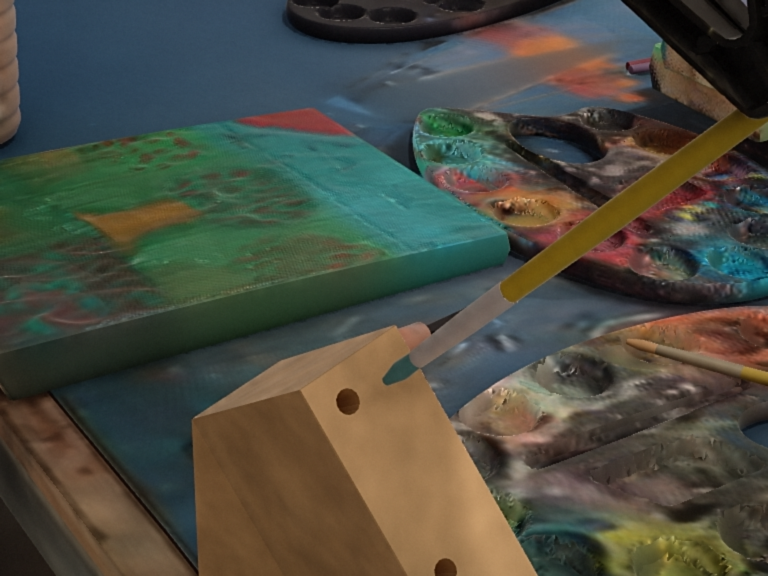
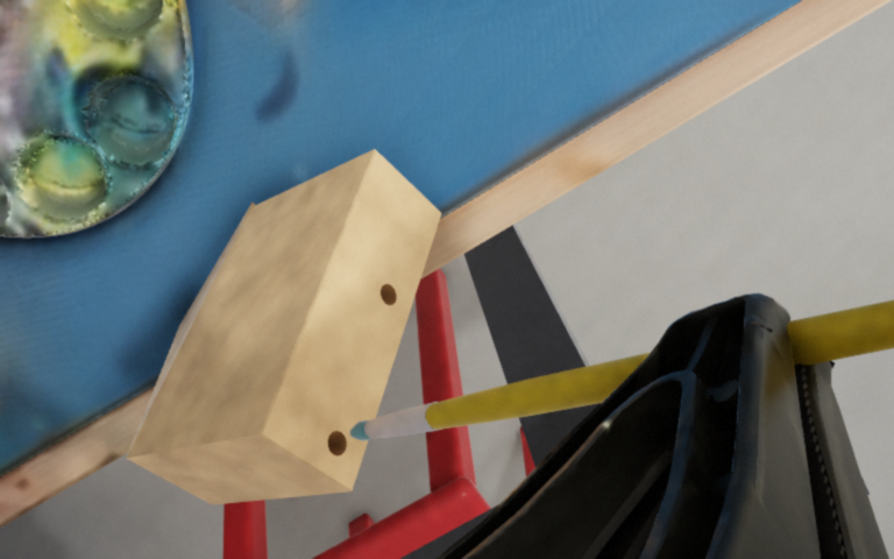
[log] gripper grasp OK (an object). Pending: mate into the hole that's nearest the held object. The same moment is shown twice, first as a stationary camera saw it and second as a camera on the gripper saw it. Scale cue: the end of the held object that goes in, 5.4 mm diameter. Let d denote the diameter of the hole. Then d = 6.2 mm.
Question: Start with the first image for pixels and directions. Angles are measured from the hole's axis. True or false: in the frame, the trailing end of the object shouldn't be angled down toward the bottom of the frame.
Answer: False

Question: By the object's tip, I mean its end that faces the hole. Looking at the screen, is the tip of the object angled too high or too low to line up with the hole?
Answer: Too low

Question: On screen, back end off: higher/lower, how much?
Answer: Higher, 16°

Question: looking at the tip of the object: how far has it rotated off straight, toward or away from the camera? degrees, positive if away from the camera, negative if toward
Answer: -13°

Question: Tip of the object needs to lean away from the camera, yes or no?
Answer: Yes

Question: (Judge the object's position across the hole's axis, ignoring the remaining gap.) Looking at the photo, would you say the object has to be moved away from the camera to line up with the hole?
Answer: No

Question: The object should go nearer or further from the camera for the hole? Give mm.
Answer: Nearer, 4.2 mm.

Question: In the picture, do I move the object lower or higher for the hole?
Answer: Move it lower in the picture.
